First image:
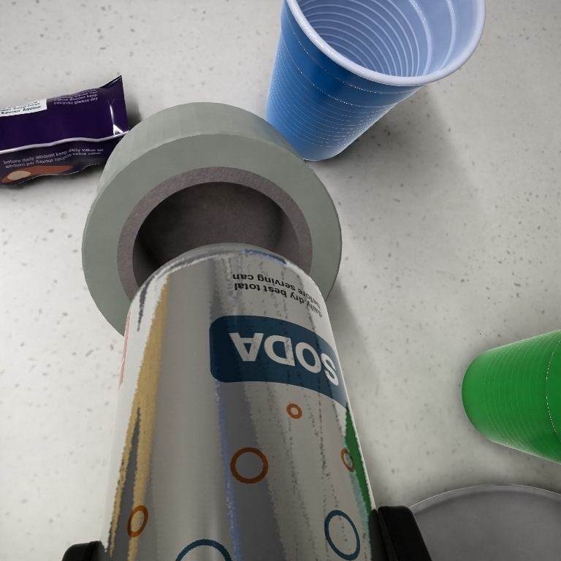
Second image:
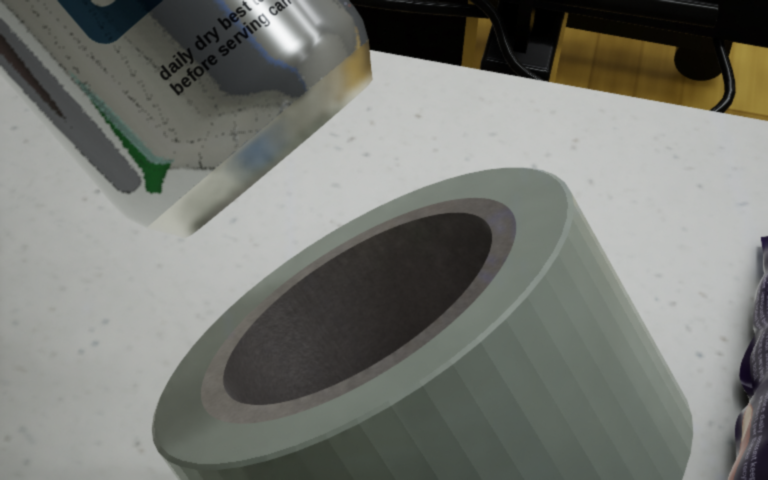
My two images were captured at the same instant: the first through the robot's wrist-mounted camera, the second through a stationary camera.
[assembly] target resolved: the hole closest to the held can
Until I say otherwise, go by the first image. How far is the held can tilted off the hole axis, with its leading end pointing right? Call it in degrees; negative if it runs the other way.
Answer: +6
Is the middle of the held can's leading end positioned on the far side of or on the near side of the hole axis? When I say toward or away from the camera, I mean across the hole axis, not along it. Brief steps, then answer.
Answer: The first image: leading end at (227, 299), hole at (218, 262)
The second image: leading end at (279, 159), hole at (355, 303)
Let g be the gap along the axis, d the offset away from the first image's camera, and s the offset to the right in the first image
s ≈ 0.4 mm
In the first image it looks 11.6 mm out along the axis: 0.45 g + 0.89 d = 11.6
In the second image it looks 29.8 mm out along the axis: 0.93 g + 0.23 d - 0.28 s = 29.8
Solving: g = 33.1 mm, d = -3.7 mm
=> Near side
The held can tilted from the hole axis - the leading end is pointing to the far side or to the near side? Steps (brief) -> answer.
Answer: Leading end at (227, 299)
50 mm back along its center line: (237, 452)
If it were straight, that would be at (250, 413)
The difference has a component of 40.9 px to the far side
At about 3.19 px/mm, that's 40.9 / 3.19 = 12.8 mm
Its back end leans asin(12.8 / 50) = 15° that way, so its leading end points to the near side
=> Near side
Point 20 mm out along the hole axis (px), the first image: (223, 289)
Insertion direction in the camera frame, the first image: [-0.19, -0.47, 0.86]
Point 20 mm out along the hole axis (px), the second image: (301, 220)
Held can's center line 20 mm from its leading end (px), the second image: (208, 76)
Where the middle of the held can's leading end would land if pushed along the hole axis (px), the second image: (368, 300)
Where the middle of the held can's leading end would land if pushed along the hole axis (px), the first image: (217, 252)
